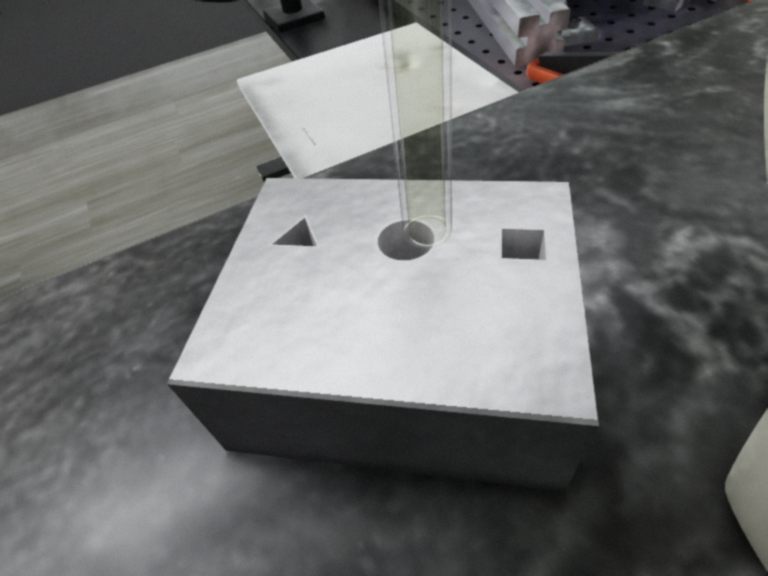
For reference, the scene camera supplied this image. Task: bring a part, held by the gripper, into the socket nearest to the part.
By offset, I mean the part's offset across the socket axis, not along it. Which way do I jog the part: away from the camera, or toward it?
away
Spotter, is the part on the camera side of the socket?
Yes
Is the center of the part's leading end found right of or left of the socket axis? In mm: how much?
5 mm right
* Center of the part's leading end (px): x=427, y=231
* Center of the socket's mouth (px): x=405, y=239
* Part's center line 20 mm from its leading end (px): x=423, y=152
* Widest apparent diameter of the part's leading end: 49 px
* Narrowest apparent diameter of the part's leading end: 34 px
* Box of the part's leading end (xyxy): [403, 215, 451, 248]
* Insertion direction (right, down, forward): [0.10, 0.64, 0.76]
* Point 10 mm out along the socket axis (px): x=402, y=207
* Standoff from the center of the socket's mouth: 10 mm
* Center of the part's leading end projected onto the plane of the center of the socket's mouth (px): x=429, y=262
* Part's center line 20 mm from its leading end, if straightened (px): x=423, y=151
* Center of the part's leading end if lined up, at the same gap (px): x=402, y=208
